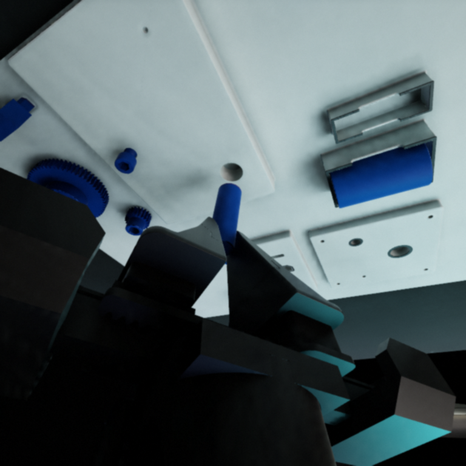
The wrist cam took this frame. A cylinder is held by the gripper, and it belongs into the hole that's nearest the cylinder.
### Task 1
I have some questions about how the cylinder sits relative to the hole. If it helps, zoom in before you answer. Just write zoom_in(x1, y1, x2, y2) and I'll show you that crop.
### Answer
zoom_in(170, 120, 310, 260)
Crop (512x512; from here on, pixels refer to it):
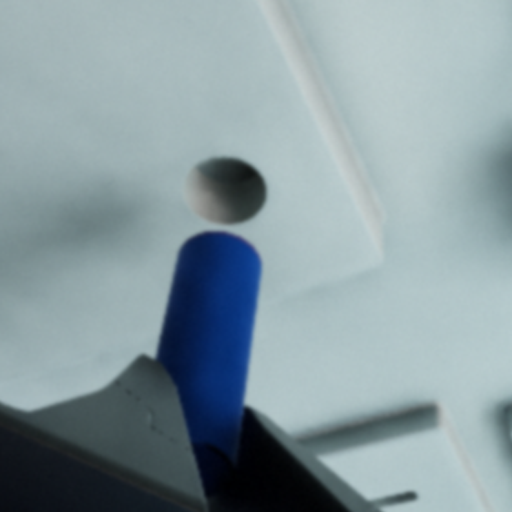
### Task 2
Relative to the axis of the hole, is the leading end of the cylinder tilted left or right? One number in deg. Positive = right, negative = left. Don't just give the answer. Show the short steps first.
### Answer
Leading end at [219, 262]
30 mm back along its center line: [199, 380]
If it were straight, that would be at [208, 383]
The difference has a component of 9.9 px left
At about 5.9 px/mm, that's 9.9 / 5.9 = 1.7 mm
Its tail end leans asin(1.7 / 30) = 3° that way, so its leading end points right
So: 3
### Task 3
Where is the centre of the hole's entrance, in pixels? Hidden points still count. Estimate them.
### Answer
[224, 192]
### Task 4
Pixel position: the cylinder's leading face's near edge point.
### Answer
[222, 229]
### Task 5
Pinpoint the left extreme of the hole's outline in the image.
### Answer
[182, 188]
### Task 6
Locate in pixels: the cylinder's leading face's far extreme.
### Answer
[216, 294]
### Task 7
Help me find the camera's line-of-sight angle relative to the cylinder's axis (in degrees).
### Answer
42°
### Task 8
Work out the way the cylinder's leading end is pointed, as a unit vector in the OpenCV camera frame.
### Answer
[0.11, -0.76, 0.64]
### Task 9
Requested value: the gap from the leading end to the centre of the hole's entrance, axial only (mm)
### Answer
21.2 mm
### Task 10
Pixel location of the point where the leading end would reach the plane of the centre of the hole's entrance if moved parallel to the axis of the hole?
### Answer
[226, 191]
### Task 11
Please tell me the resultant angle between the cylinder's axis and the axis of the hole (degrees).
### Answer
3°
